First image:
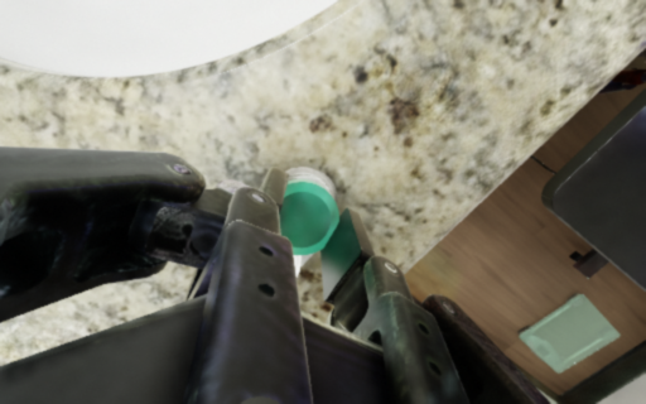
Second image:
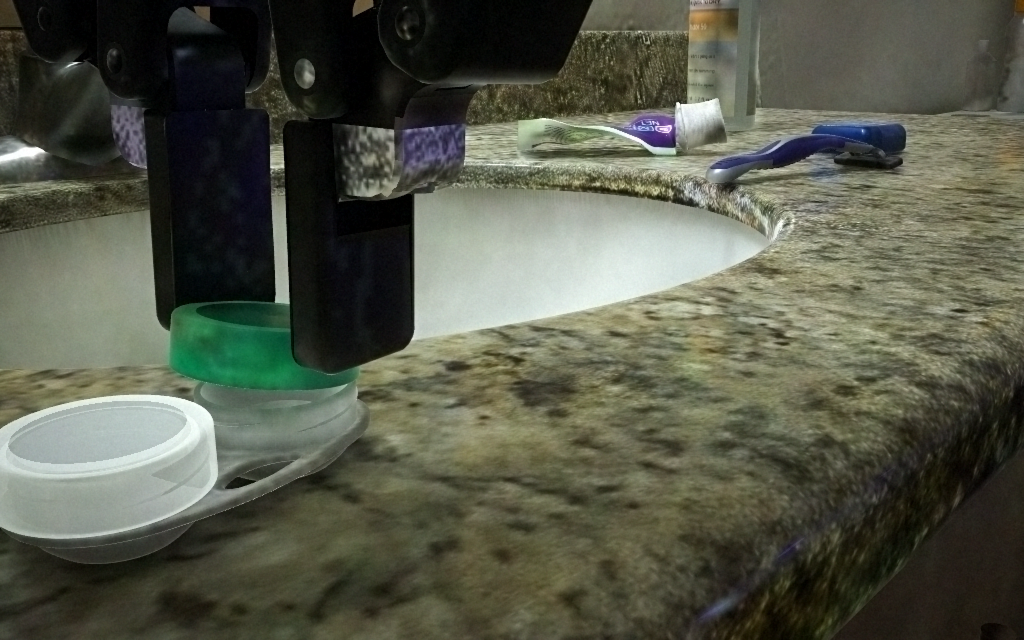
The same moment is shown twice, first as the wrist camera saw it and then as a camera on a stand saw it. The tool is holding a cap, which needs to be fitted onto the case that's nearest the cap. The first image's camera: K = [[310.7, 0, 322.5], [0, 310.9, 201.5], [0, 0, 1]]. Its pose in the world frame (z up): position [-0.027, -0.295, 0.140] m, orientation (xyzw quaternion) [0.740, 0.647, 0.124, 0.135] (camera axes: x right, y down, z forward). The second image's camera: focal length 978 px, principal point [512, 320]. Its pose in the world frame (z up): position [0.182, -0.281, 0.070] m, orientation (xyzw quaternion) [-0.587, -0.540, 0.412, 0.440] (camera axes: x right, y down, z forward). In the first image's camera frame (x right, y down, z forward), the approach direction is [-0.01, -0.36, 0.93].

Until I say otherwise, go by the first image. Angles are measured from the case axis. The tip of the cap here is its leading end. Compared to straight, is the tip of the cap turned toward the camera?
No
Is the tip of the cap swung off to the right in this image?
No.
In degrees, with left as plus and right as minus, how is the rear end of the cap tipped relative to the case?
-5°
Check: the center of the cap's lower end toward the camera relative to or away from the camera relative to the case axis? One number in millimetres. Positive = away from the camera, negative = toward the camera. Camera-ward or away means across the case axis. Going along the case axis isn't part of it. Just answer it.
2.4
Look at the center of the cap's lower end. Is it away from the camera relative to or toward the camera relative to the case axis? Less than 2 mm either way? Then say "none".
away
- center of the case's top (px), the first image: [302, 206]
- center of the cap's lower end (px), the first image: [300, 214]
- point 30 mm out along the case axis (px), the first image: [298, 238]
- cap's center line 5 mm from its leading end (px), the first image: [301, 217]
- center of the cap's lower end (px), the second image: [266, 368]
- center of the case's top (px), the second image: [275, 382]
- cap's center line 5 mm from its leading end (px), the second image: [268, 339]
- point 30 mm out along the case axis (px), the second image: [262, 206]
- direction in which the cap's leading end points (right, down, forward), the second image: [-0.11, 0.98, 0.15]
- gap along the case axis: 3.3 mm
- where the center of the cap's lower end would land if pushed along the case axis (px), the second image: [267, 387]
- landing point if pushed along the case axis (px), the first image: [301, 211]
